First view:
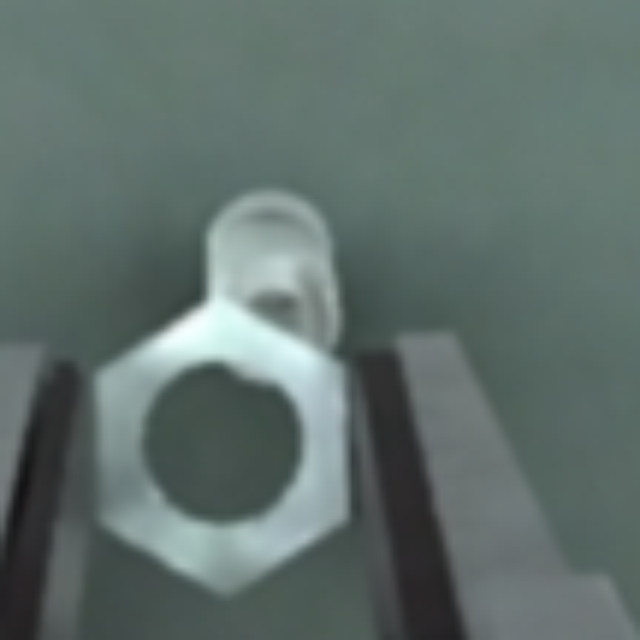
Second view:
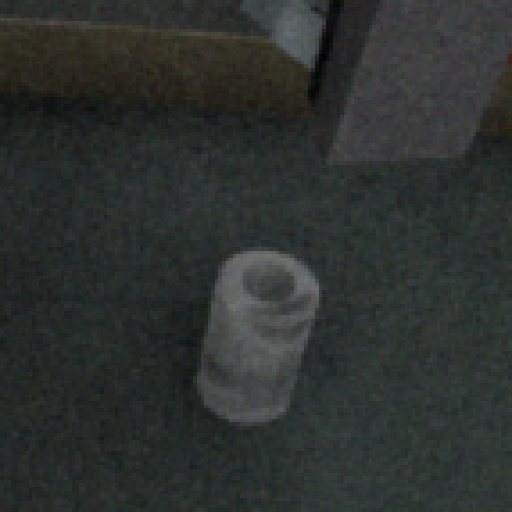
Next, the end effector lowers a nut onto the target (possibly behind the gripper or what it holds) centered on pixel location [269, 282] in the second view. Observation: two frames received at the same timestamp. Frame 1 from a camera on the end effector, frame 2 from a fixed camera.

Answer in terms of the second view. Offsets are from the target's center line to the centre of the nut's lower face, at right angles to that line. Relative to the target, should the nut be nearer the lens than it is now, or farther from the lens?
Nearer
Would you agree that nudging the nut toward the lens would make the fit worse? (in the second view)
No
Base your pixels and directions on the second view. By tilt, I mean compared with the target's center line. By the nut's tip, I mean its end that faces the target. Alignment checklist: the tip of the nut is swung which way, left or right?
left
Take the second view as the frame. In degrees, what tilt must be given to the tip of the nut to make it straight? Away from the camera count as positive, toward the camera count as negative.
+10°
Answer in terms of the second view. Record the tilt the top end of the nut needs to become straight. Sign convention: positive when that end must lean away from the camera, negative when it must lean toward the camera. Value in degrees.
-10°
